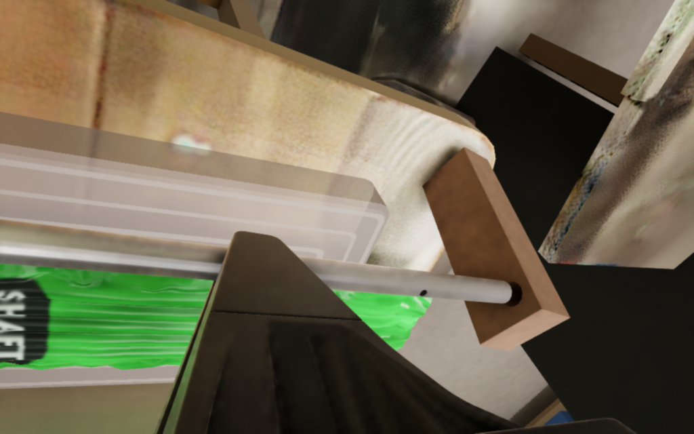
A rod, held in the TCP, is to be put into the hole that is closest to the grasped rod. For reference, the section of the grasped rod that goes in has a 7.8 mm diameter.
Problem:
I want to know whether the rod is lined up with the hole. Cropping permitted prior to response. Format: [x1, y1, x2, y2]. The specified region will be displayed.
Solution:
[440, 250, 540, 350]
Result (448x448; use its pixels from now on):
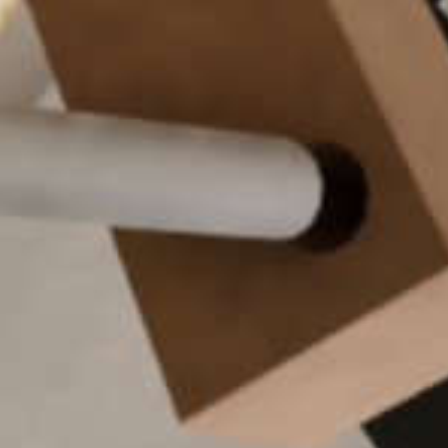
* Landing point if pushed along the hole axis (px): (337, 205)
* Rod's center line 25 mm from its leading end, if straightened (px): (70, 120)
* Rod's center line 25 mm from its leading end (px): (62, 166)
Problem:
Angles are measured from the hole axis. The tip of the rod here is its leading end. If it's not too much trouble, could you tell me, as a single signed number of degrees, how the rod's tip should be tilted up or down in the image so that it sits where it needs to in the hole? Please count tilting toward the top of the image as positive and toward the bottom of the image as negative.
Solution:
-7.4°
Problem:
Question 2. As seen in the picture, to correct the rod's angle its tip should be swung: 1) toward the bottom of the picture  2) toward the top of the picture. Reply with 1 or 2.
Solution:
1
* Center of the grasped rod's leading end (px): (287, 189)
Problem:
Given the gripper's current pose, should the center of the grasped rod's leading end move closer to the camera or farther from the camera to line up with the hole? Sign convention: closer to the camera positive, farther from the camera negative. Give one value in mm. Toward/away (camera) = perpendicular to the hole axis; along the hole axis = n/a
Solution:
-2
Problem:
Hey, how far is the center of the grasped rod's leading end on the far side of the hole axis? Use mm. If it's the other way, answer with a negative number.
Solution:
-2
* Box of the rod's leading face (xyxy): [246, 139, 329, 239]
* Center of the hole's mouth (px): (317, 197)
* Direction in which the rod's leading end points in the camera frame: [0.83, 0.16, 0.54]
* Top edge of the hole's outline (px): (333, 141)
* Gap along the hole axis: 7 mm
